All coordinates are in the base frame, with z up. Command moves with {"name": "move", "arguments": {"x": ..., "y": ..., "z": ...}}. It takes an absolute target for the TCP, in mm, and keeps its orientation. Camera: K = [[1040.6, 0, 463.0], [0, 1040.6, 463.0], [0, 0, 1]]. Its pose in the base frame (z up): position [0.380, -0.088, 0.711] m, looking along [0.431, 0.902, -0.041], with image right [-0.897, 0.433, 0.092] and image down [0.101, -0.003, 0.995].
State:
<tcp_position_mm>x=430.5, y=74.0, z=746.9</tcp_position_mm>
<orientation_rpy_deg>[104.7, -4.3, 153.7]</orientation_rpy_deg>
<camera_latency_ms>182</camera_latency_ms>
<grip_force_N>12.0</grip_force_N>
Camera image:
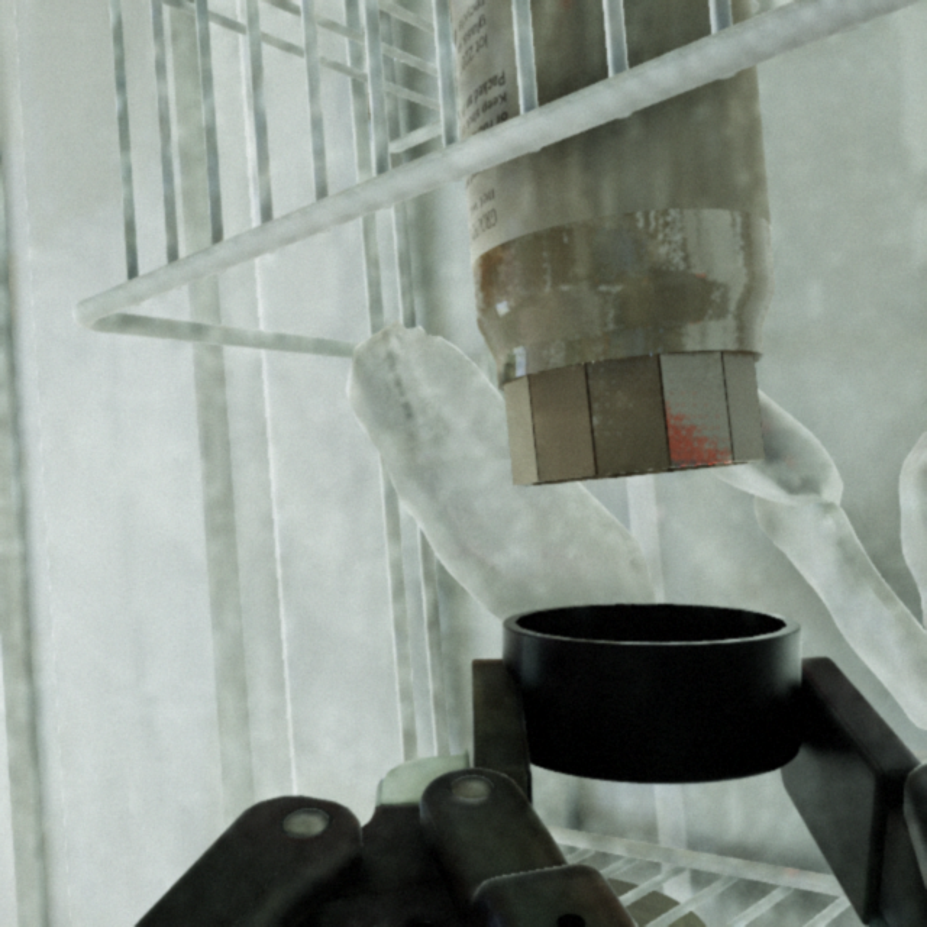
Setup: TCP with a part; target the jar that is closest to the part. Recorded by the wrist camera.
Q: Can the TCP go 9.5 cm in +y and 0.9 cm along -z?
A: {"name": "move", "arguments": {"x": 430.5, "y": 169.0, "z": 737.9}}
